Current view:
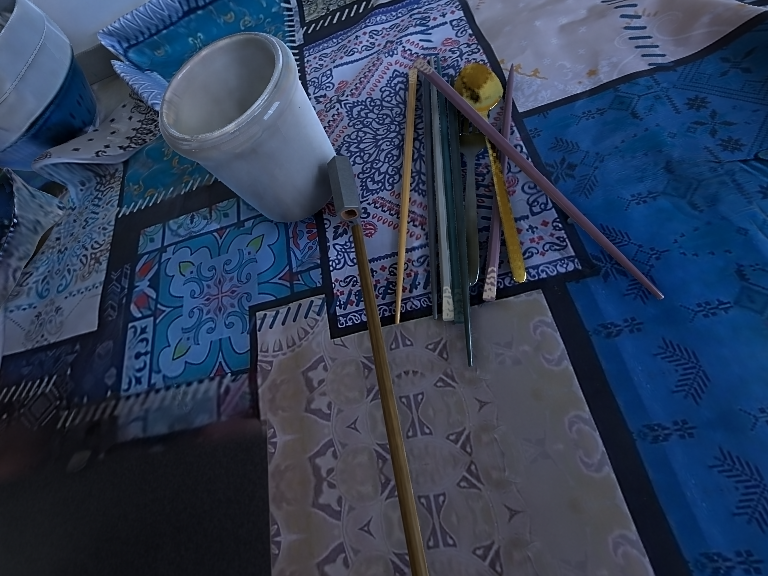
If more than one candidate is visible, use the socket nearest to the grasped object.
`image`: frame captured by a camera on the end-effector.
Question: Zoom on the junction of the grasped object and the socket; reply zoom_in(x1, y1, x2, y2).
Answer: zoom_in(300, 170, 400, 270)
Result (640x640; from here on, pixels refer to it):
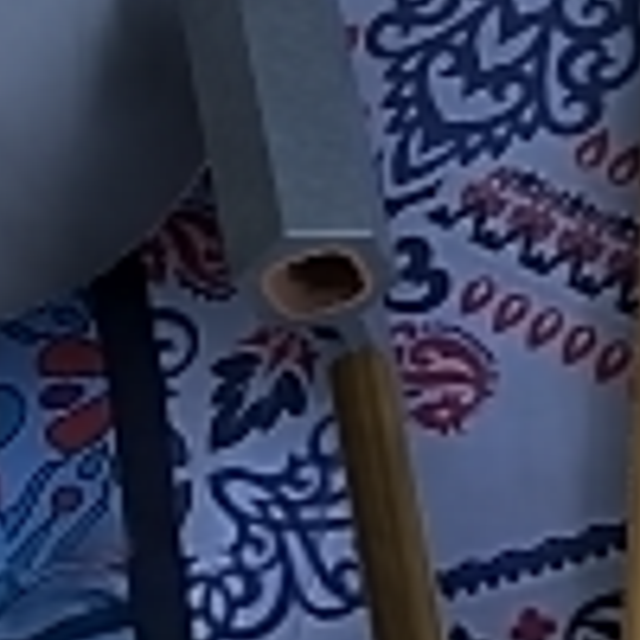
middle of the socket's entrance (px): (317, 283)
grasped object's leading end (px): (360, 368)
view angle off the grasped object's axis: 46 degrees
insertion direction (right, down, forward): [-0.21, -0.92, 0.35]
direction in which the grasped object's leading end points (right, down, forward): [-0.18, -0.84, 0.52]
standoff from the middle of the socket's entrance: 9 mm
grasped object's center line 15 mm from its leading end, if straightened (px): (385, 487)
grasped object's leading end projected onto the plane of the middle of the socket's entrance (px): (345, 297)

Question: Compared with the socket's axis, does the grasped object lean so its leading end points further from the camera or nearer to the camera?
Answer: further

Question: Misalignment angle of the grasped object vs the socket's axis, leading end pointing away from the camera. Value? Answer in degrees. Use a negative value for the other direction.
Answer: 11

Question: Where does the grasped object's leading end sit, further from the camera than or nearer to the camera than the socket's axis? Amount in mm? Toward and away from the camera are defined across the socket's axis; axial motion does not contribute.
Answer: 3 mm further

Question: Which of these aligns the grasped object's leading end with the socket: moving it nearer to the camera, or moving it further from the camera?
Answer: nearer

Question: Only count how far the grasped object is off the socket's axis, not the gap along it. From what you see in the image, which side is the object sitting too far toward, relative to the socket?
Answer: The right
